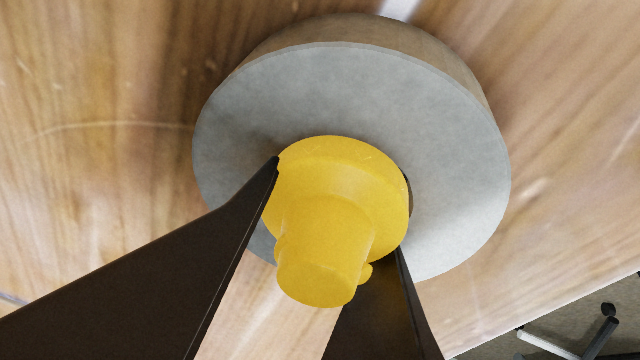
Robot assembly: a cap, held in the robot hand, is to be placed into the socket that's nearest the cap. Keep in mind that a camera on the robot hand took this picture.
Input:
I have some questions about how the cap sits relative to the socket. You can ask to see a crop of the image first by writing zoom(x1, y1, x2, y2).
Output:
zoom(230, 20, 550, 340)
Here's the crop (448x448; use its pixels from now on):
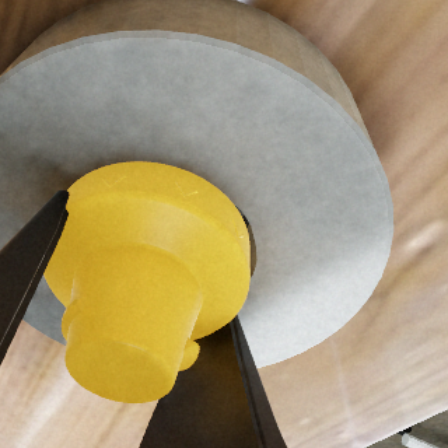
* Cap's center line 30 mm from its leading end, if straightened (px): [120, 371]
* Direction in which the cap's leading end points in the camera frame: [0.19, -0.63, 0.75]
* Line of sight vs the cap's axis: 43.1°
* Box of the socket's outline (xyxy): [54, 168, 256, 318]
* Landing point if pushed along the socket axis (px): [149, 239]

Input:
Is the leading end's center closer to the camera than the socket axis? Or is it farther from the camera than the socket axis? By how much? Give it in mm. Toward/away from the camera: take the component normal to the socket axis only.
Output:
Closer, 3.8 mm

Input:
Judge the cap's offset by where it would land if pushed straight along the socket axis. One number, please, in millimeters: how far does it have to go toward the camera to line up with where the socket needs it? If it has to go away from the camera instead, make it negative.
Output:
-3.8 mm
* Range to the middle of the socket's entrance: 10.1 cm

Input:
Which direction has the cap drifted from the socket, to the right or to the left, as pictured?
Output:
It has drifted to the left.
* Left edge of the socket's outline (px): [54, 232]
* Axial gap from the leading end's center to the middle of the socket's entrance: 1.7 mm
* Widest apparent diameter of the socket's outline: 204 px
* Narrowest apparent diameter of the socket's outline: 147 px
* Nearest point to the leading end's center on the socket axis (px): [151, 258]
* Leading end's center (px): [148, 244]
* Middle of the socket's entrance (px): [152, 253]
